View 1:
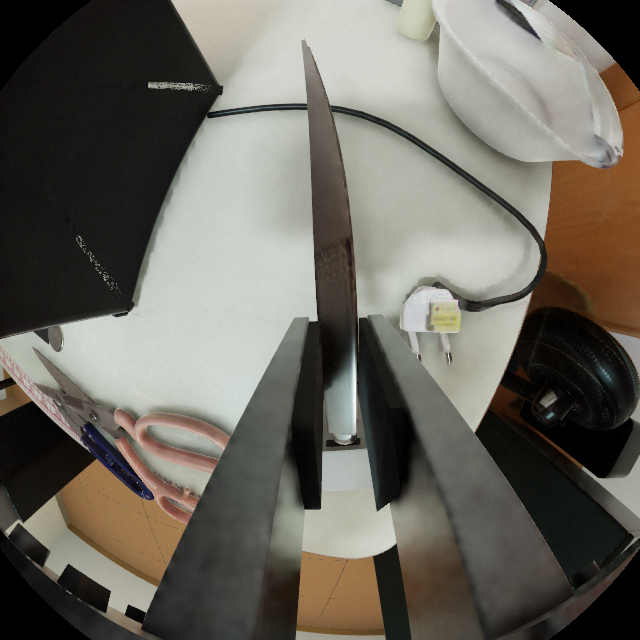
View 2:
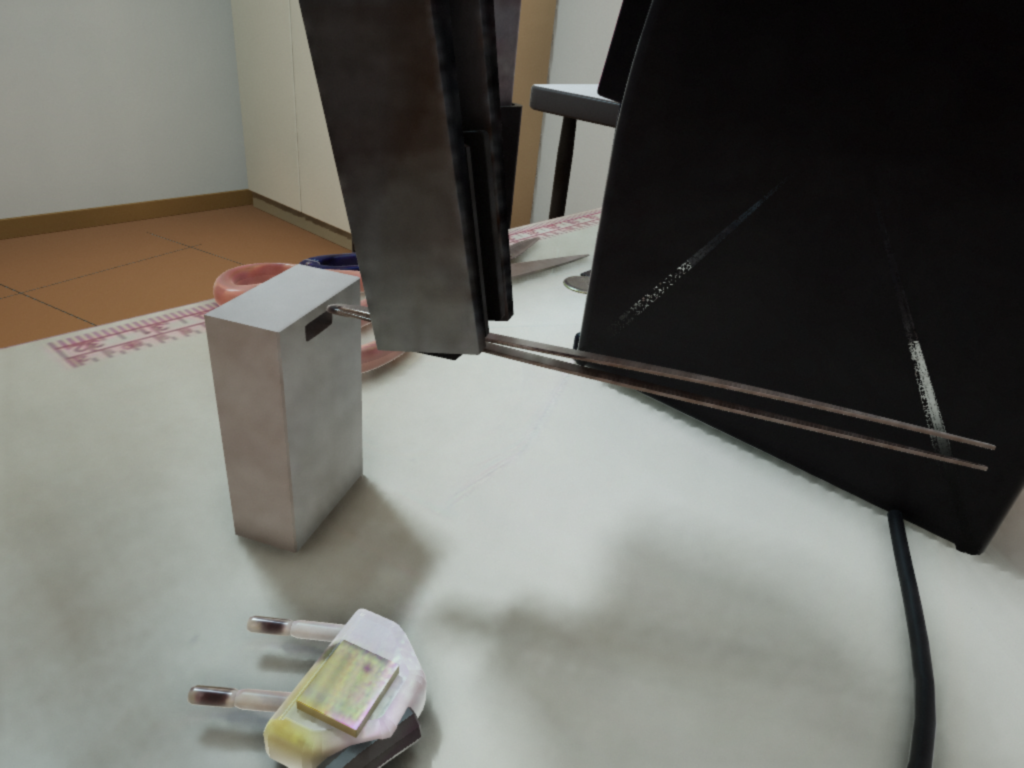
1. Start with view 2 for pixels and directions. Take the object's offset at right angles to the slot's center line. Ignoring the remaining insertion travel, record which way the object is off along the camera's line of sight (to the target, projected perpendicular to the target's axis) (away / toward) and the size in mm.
Toward, 2.3 mm

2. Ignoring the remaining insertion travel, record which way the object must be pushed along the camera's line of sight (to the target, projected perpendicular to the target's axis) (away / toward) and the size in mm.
Away, 2.3 mm

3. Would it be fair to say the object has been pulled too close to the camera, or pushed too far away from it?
pulled

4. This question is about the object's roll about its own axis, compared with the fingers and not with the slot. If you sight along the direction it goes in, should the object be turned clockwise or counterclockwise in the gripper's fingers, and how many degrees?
Counterclockwise, 18 degrees

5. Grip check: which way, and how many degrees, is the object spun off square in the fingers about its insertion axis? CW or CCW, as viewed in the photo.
CW 18°

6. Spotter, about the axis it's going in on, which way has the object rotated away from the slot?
Clockwise

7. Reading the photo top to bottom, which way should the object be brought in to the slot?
Toward the bottom
